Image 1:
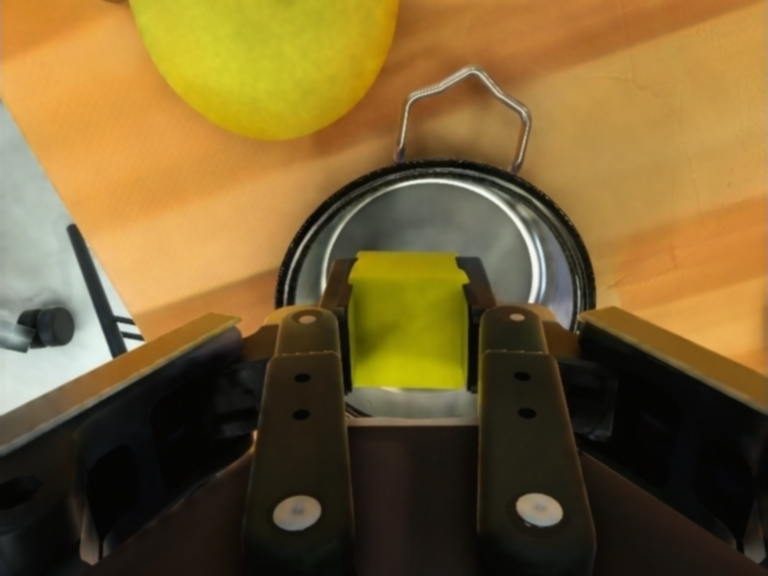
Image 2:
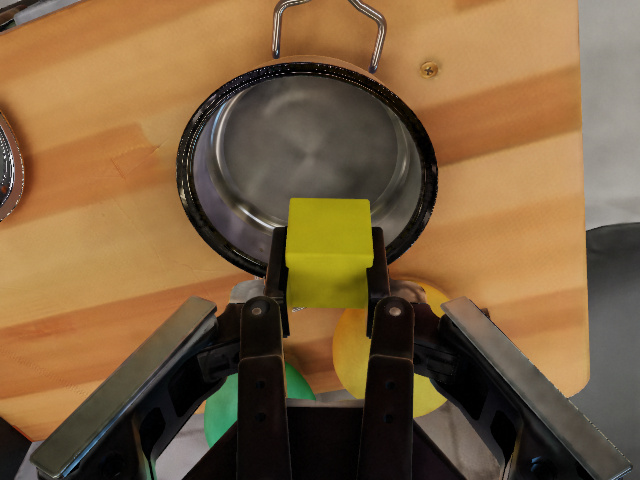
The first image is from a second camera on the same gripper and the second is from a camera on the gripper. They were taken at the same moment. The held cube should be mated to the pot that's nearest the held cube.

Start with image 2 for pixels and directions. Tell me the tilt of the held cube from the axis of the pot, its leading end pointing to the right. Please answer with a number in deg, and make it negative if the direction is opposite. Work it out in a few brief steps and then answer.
Leading end at x=328, y=225
20 mm back along its center line: x=328, y=264
If it were straight, that would be at x=327, y=259
The difference has a component of 1.6 px to the right
At about 2.79 px/mm, that's 1.6 / 2.79 = 0.6 mm
Its rear end leans asin(0.6 / 20) = 2° that way, so its leading end points to the left
Answer: -2

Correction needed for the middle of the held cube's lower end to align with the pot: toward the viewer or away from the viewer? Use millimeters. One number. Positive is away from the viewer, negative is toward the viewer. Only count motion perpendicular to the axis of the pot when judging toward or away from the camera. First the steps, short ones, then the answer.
Image 2: leading end at x=328, y=225, pot at x=306, y=192
Image 1: leading end at x=406, y=299, pot at x=434, y=319
Let g be the gap along the axis, d the offset away from image 2's camera, and s the offset to the right in image 2
s ≈ 9.7 mm
In image 2 it looks 11.7 mm out along the axis: 0.55 g + 0.83 d - 0.04 s = 11.7
In image 1 it looks -7.2 mm out along the axis: 0.46 g - 0.86 d - 0.2 s = -7.2
Solving: g = 7.1 mm, d = 9.9 mm
Answer: -9.9

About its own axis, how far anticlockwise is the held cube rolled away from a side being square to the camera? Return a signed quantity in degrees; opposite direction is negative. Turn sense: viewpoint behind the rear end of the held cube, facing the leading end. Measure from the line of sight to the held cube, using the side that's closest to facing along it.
-1

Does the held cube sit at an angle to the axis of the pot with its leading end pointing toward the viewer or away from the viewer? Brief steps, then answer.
If it were straight, the held cube would be seen about 37° from end-on
It's seen about 44° from end-on
Its rear end leans 44 - 37 = 7° away from the viewer, so its leading end points toward the viewer
Answer: toward

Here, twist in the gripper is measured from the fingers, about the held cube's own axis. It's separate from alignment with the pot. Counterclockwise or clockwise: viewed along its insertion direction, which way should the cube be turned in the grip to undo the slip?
It should be turned counterclockwise in the grip.

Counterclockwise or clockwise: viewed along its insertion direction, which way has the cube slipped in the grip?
It has slipped clockwise in the grip.

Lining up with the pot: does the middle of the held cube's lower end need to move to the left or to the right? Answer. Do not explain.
left

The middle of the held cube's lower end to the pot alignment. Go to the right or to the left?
left
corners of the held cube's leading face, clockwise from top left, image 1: x=357, y=250, x=458, y=252, x=453, y=346, x=357, y=344
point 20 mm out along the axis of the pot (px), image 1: x=439, y=352
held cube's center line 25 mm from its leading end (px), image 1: x=407, y=329
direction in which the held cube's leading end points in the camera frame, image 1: [0.03, -0.28, 0.96]
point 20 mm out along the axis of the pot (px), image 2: x=302, y=223
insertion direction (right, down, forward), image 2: [0.04, -0.62, 0.78]
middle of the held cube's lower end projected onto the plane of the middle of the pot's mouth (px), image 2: x=329, y=214
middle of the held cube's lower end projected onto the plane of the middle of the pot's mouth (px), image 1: x=406, y=289
